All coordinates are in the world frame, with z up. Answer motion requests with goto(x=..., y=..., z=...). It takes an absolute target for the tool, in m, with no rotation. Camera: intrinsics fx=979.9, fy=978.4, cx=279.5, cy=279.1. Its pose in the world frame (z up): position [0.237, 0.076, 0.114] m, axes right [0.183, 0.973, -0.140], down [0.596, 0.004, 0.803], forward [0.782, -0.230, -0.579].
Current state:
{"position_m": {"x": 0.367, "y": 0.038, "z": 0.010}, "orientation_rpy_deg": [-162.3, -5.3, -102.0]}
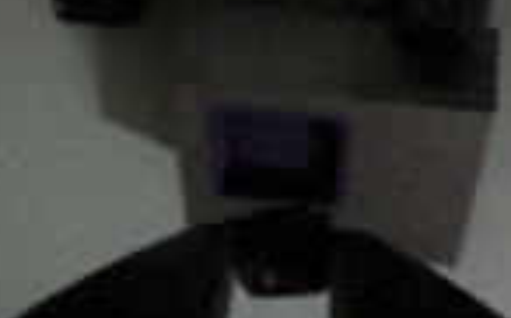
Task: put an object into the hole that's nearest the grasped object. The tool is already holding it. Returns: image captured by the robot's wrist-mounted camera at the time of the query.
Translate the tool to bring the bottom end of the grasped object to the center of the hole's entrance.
goto(x=0.373, y=0.032, z=-0.012)
